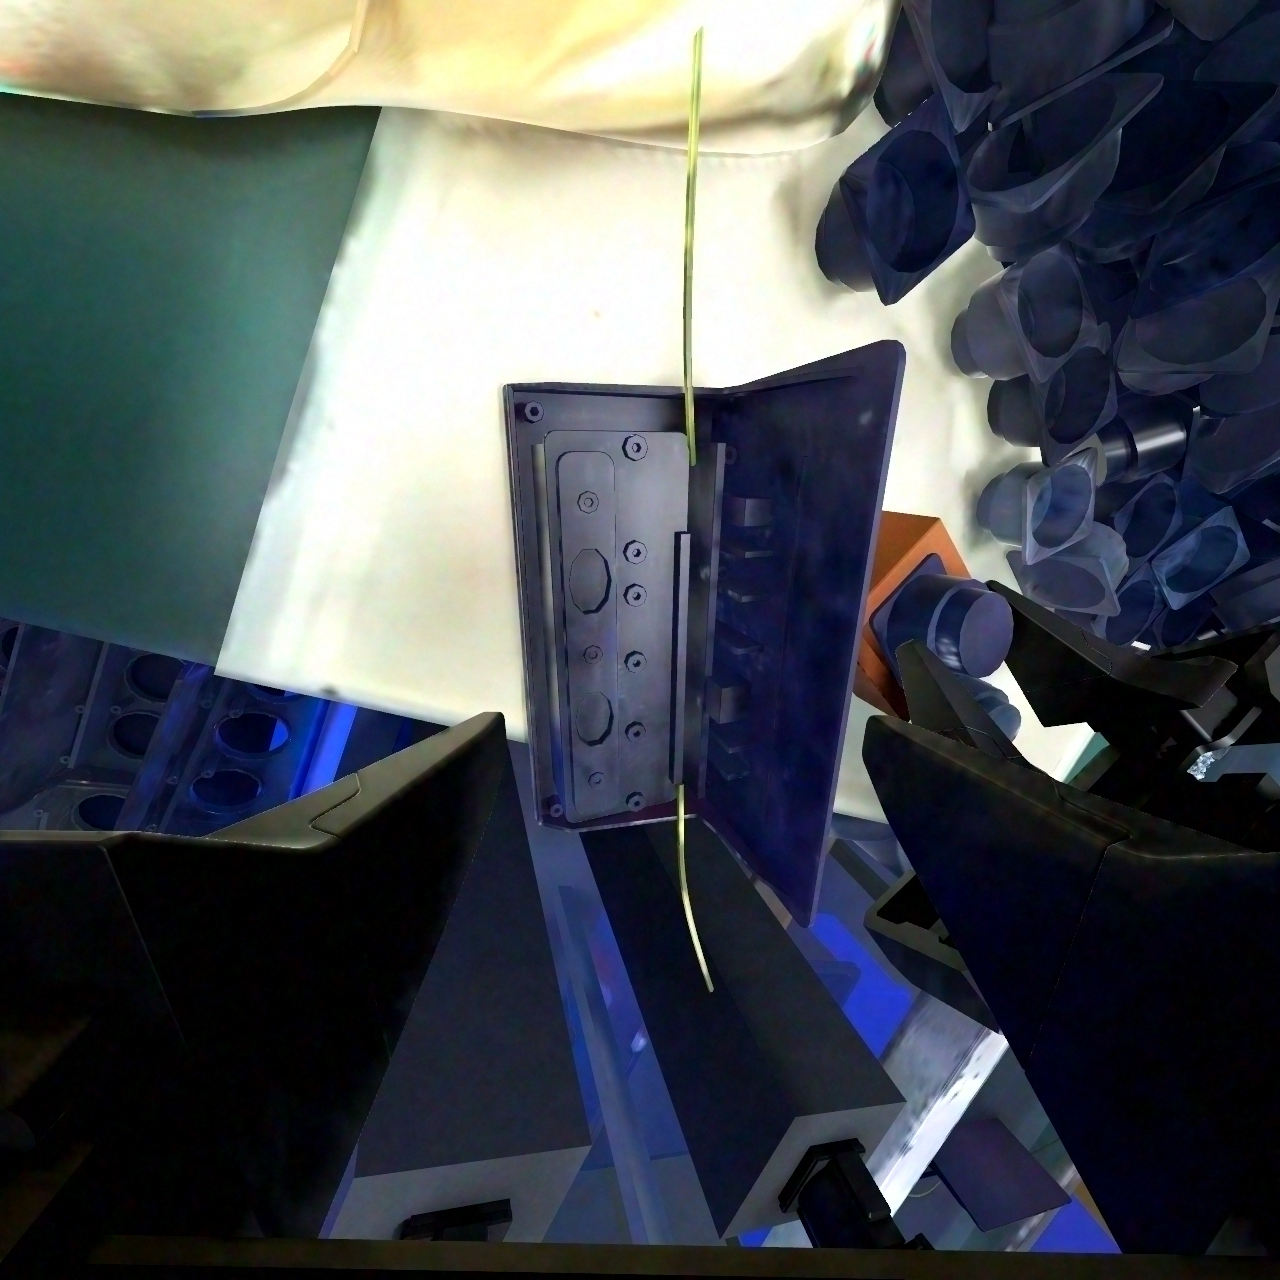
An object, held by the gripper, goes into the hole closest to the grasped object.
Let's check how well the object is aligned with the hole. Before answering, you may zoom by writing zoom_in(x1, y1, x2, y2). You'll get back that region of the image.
zoom_in(710, 460, 1010, 760)
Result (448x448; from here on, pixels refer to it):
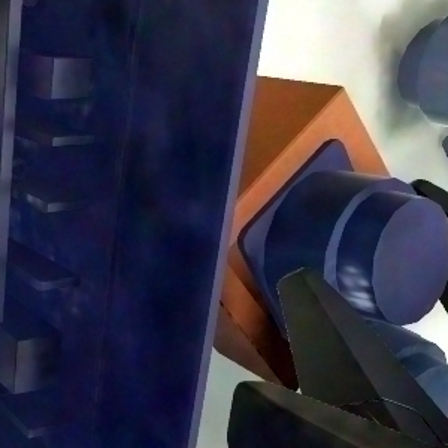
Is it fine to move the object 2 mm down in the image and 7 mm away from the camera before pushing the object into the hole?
Not yet. Tilt the object's back end 7.5 deg down in the image and 3.2 deg towards the camera, pivoting on its leading end. Twist it 8.1 deg counterclockwise, as seen from its back end. Then make that move, and push it straight in.
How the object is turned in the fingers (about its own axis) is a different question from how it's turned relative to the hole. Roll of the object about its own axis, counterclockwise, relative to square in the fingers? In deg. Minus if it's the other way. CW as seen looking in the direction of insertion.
10.6
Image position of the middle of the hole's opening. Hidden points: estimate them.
(306, 247)
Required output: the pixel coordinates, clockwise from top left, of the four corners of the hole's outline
(329, 141), (384, 239), (286, 343), (221, 255)
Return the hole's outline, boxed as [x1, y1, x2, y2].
[221, 141, 384, 343]
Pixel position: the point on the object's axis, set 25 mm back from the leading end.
(397, 259)
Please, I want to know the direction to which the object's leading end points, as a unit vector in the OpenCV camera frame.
[-0.42, -0.21, 0.88]
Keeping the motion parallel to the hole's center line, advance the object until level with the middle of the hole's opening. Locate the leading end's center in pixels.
(292, 236)
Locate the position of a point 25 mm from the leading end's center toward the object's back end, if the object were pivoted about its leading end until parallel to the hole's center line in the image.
(389, 270)
